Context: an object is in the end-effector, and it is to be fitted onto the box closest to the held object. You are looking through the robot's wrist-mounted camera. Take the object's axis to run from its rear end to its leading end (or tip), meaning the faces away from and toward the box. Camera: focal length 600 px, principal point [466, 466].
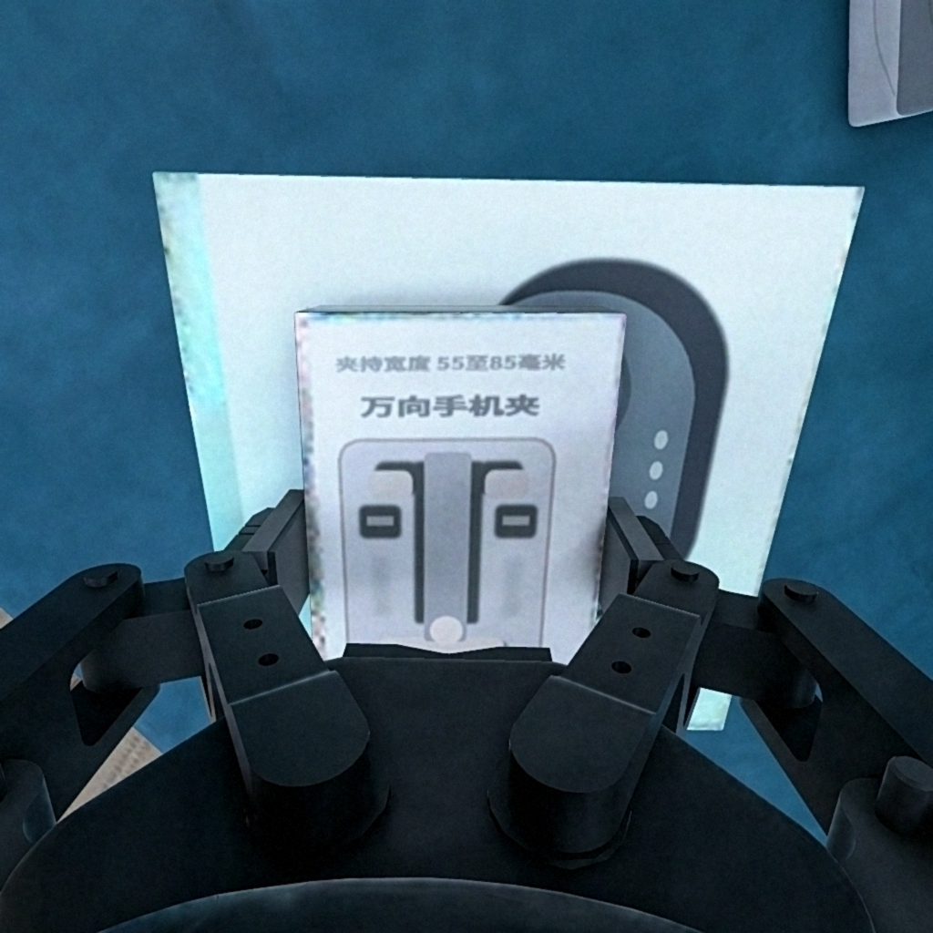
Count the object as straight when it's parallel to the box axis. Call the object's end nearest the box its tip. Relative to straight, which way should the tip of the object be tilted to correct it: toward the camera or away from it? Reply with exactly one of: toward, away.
toward
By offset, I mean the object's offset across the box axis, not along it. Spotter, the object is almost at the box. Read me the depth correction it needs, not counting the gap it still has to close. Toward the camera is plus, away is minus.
+1.0 mm
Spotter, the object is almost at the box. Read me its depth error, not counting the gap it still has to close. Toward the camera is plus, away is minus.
-1.0 mm
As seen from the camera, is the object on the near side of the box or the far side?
far
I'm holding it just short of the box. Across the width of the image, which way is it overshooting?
To the left.
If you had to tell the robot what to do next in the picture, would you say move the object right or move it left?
I'd say move it right.
